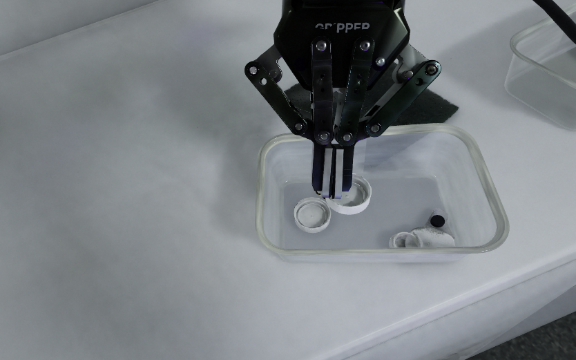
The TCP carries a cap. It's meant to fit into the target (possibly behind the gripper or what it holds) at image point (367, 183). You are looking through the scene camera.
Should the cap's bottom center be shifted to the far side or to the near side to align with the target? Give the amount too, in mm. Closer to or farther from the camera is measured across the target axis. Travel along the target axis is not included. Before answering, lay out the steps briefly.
Bottom at [347, 197], target at [367, 183]
Gap along the axis ≈ 6.5 mm
Pushed straight in, it lands at [346, 202]
Its miss has a component of 21.6 px to the near side
Scale that way ≈ 1.09 px/mm
Offset = 21.6 / 1.09 = 19.8 mm
Answer: Far side, 19.8 mm
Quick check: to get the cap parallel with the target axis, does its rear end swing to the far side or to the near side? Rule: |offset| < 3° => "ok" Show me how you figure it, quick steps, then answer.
If it were straight, the cap would be seen about 33° from end-on
It's seen about 38° from end-on
Its rear end leans 38 - 33 = 5° to the far side, so its bottom points to the near side
Answer: Near side
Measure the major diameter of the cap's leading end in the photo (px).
45 px
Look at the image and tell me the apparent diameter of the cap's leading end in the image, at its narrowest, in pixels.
34 px
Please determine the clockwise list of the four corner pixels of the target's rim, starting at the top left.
[261, 137], [465, 123], [514, 247], [258, 250]
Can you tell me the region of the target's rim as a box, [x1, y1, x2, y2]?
[258, 123, 514, 250]
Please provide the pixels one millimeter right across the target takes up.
1.4
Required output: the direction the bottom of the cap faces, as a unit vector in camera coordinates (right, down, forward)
[0.15, 0.65, 0.75]
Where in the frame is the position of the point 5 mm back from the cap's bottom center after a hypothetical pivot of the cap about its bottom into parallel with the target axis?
[347, 193]
